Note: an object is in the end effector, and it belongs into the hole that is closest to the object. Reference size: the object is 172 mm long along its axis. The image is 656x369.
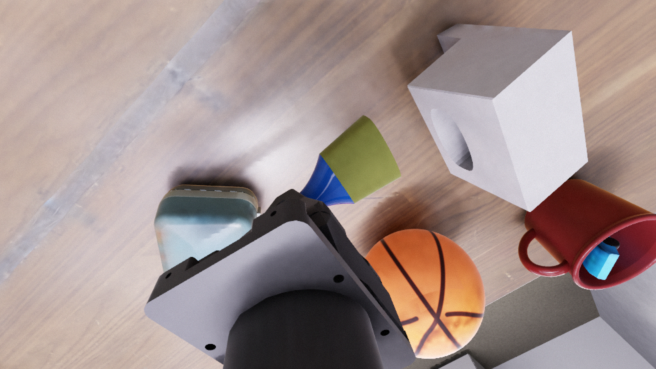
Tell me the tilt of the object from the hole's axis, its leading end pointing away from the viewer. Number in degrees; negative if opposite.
0
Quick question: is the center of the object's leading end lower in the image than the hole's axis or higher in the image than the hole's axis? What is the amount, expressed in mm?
28 mm higher
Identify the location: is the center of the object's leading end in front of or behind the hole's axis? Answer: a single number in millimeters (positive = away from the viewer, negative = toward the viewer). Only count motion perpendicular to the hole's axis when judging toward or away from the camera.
+4
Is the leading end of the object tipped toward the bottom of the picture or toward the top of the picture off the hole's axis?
Down
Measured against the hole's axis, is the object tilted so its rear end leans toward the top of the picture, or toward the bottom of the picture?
Up
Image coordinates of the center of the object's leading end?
(382, 147)
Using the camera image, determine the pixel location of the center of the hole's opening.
(452, 141)
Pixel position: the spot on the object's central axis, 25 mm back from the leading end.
(353, 169)
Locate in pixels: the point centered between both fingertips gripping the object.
(293, 203)
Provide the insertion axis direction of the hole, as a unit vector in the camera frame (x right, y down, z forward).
[0.76, -0.66, 0.01]
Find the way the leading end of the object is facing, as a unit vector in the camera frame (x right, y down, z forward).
[0.81, -0.59, 0.01]
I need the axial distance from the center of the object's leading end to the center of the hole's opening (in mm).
37
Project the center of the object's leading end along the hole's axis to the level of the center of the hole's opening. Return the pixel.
(422, 112)
